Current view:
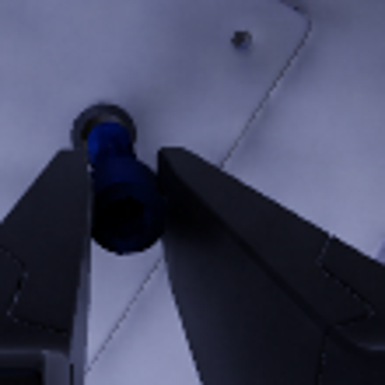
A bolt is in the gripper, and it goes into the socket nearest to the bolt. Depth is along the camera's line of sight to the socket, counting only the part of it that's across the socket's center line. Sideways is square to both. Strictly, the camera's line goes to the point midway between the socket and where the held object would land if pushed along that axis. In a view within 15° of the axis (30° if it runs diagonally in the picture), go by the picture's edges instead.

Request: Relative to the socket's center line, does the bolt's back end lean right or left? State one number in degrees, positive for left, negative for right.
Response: 6
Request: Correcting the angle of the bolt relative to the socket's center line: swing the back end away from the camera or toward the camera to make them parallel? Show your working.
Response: If it were straight, the bolt would be seen about 19° from end-on
It's seen about 24° from end-on
Its back end leans 24 - 19 = 5° away from the camera, so its leading end points toward the camera
=> toward
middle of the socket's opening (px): (103, 135)
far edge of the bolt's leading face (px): (118, 157)
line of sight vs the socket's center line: 18°
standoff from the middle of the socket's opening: 2.9 mm
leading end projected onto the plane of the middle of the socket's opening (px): (106, 135)
